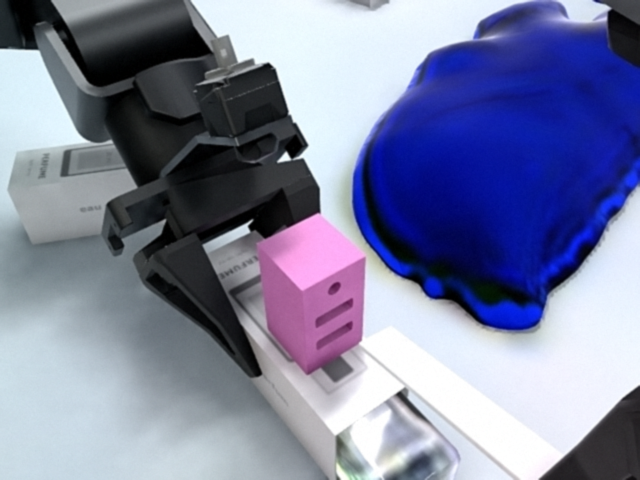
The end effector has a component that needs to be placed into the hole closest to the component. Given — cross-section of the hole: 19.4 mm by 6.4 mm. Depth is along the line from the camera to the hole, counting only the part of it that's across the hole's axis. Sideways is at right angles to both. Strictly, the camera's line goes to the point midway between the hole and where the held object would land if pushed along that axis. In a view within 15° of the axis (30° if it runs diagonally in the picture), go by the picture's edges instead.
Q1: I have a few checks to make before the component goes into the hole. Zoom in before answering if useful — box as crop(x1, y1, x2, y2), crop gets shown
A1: crop(270, 240, 510, 480)
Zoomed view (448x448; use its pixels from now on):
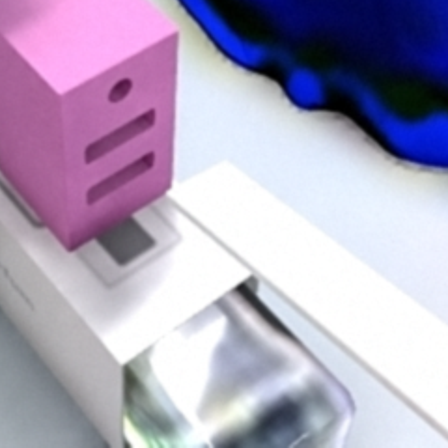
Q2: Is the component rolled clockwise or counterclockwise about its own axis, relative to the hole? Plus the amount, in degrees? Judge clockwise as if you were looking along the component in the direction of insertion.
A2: Clockwise, 1°
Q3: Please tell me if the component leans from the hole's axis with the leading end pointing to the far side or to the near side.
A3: Far side
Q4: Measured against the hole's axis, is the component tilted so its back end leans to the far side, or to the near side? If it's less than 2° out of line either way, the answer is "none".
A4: Near side
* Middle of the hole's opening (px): x=120, y=136
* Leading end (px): x=196, y=180
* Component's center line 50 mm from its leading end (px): x=359, y=310
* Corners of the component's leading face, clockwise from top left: x=164, y=191, x=226, y=159, x=227, y=170, x=166, y=202
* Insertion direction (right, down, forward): [-0.59, -0.55, 0.60]
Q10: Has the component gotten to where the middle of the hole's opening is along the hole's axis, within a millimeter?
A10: No
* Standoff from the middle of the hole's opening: 20 mm
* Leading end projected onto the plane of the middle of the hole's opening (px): x=138, y=123
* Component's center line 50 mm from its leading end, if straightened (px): x=369, y=354
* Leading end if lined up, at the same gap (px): x=177, y=194
